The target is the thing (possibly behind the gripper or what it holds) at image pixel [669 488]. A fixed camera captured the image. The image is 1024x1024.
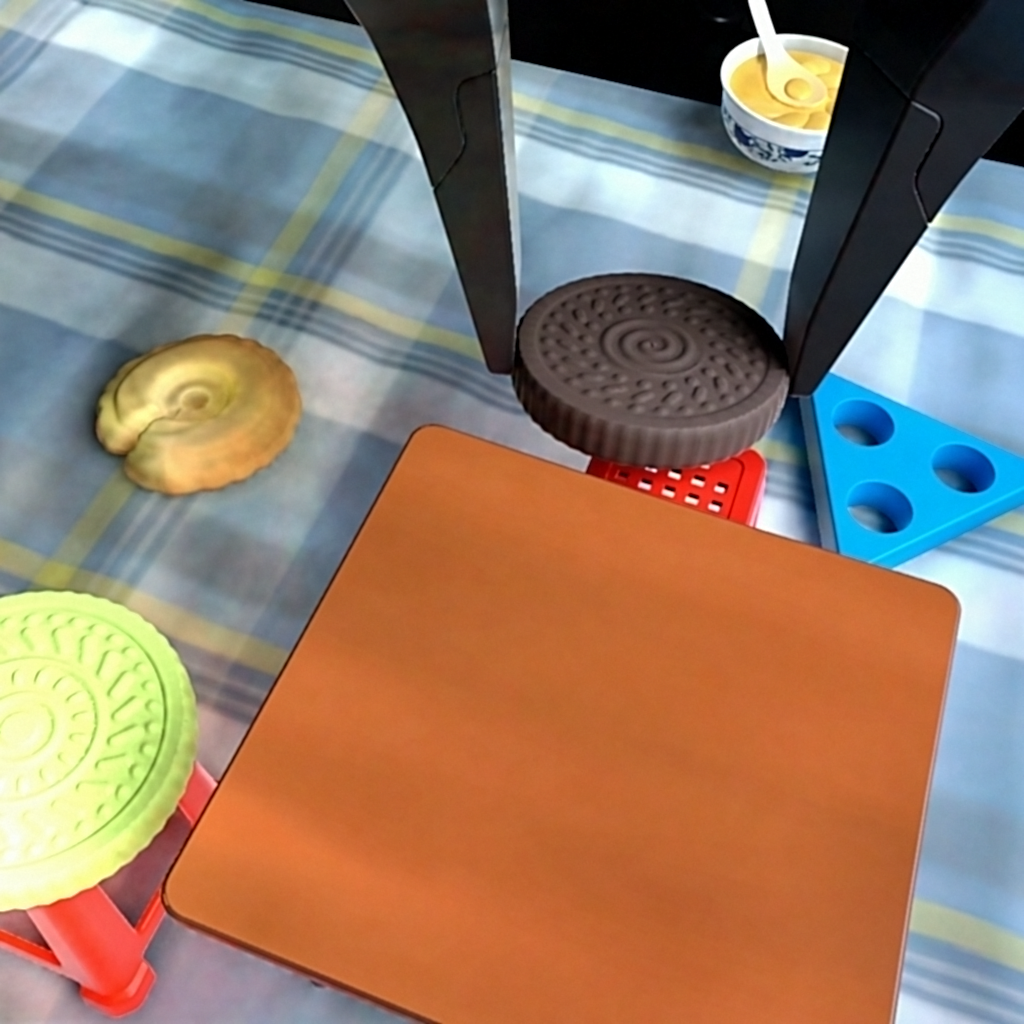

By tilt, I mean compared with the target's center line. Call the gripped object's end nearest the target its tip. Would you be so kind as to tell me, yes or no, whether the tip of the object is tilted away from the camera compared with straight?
No

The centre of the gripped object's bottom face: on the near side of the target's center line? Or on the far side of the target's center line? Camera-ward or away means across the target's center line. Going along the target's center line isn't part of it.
Far side
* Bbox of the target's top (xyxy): [559, 403, 773, 584]
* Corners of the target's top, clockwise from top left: (611, 403), (773, 451), (733, 584), (559, 528)
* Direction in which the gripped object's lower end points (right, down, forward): [-0.06, 0.72, 0.69]
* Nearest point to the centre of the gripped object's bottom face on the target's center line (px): (675, 464)
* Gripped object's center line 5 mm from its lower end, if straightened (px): (649, 364)
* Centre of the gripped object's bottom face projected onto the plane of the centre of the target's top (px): (639, 409)
